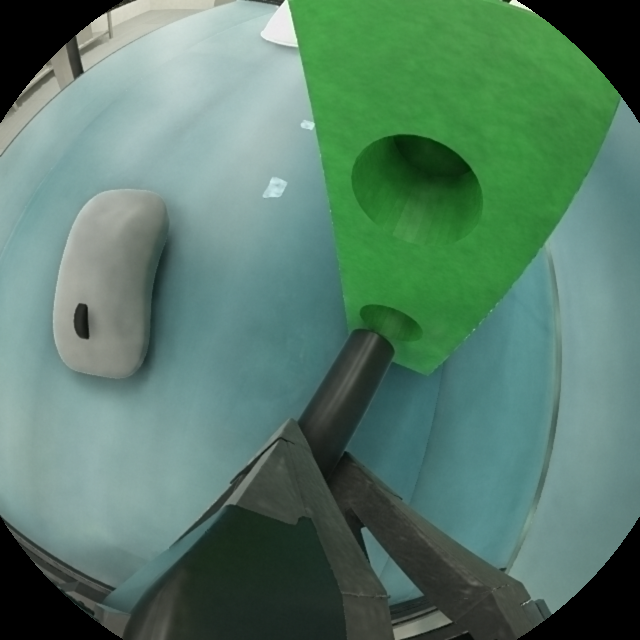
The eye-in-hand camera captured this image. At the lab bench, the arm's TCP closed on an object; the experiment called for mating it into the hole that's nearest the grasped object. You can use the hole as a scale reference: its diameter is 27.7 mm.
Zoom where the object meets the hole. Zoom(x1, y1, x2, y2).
zoom(270, 250, 470, 450)
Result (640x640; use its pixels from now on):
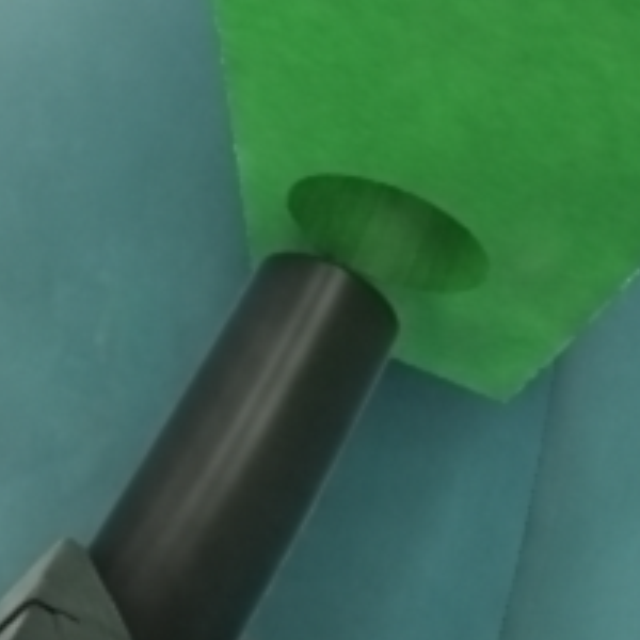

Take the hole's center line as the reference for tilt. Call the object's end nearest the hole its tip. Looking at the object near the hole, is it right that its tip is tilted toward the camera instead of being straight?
No

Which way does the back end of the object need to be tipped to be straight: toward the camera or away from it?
The back end needs to be tipped away from the camera.

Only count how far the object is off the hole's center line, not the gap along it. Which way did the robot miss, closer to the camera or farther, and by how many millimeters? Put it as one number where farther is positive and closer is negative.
+12.6 mm

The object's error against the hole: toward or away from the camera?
Away

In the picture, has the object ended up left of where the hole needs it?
Yes

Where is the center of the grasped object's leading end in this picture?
[329, 298]

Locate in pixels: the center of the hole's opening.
[386, 238]

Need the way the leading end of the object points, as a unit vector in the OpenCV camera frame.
[0.50, -0.76, 0.42]

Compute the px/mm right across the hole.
7.8

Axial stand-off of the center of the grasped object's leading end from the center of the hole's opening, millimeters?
6.1 mm

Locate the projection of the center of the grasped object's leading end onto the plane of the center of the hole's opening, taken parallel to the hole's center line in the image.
[345, 260]

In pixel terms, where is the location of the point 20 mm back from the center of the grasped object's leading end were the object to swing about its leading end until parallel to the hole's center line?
[269, 429]
